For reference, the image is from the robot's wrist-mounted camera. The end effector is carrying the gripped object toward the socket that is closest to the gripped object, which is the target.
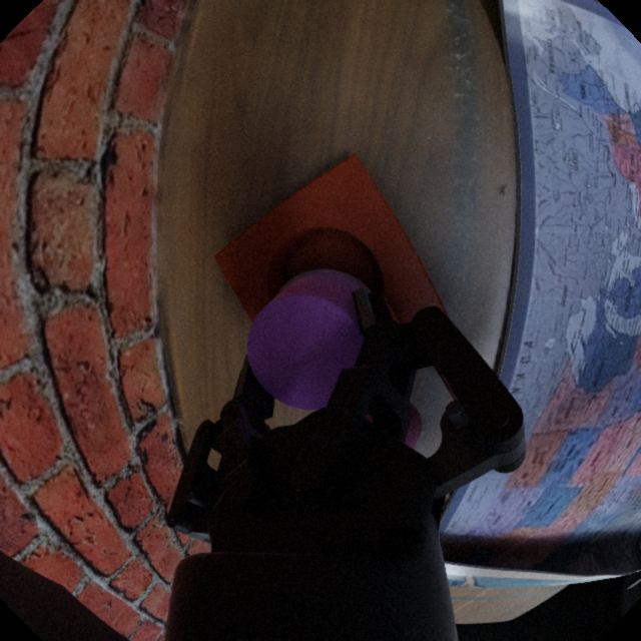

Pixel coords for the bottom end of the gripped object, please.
x=325, y=327

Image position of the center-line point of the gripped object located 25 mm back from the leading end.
x=316, y=339

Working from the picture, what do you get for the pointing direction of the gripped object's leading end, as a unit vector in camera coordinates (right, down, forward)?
[0.21, -0.24, 0.95]

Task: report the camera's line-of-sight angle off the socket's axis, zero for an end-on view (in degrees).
20

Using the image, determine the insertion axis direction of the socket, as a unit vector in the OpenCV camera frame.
[0.29, -0.31, 0.91]

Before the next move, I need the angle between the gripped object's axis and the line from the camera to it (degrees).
19

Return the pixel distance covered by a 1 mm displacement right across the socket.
1.5

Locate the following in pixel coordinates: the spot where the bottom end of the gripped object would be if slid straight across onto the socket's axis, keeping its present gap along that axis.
x=320, y=290

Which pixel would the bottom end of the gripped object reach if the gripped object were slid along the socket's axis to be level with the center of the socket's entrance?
x=327, y=325

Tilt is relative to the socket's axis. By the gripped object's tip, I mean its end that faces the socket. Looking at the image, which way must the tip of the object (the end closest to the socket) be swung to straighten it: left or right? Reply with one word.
right

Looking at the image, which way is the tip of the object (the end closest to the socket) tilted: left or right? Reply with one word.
left

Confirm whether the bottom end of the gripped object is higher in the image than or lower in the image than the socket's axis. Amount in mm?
24.6 mm lower

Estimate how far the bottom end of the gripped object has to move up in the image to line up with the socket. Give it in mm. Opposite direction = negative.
24.6

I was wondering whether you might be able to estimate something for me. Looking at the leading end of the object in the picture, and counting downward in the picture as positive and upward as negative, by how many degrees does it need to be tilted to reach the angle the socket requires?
-4°

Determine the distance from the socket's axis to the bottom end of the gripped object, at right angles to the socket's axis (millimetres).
24.8
